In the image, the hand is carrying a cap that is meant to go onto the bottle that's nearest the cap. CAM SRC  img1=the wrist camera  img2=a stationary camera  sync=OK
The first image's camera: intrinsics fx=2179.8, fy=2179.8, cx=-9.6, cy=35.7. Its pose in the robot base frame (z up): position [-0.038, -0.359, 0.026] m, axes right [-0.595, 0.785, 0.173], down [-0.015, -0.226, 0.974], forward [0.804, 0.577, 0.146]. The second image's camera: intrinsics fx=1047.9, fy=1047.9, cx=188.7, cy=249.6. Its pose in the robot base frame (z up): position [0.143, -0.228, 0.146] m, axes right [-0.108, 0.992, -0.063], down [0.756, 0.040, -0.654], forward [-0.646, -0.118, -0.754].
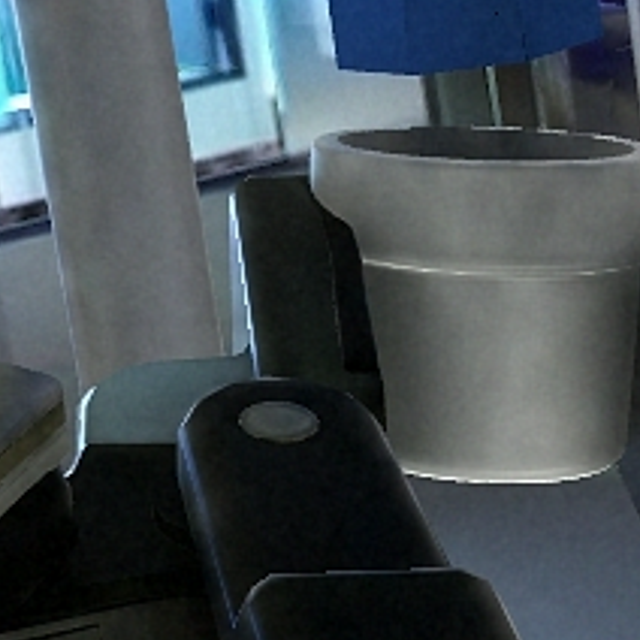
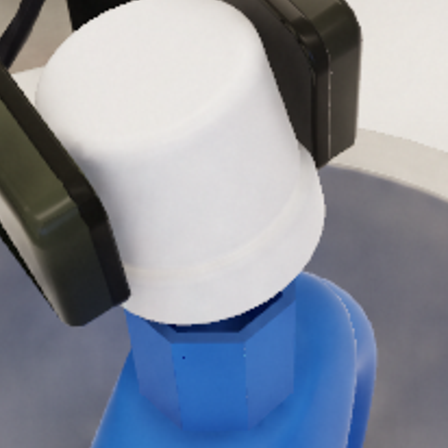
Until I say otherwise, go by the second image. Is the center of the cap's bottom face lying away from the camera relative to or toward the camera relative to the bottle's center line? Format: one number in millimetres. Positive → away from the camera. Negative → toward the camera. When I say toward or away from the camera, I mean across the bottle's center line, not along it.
0.1
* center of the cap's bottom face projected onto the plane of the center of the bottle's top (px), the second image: (209, 272)

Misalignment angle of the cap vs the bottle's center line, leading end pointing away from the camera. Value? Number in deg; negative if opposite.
1
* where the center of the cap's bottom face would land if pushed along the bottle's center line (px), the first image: (469, 44)
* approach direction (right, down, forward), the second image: [0.06, 0.65, 0.75]
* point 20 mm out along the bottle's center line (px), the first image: (506, 303)
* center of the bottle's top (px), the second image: (210, 273)
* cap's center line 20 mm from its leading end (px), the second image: (152, 89)
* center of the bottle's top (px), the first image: (469, 44)

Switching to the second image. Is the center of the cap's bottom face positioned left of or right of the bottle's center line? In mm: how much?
0.0 mm
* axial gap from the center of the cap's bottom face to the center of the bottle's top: 7.5 mm
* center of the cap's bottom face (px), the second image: (206, 227)
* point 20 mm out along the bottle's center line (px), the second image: (200, 141)
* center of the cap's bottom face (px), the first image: (483, 143)
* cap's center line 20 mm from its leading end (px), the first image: (477, 409)

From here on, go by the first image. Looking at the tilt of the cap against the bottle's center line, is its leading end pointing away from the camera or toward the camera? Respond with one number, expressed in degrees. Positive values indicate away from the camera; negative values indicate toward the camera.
7

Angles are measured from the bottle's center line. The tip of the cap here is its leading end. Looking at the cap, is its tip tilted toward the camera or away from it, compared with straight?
away
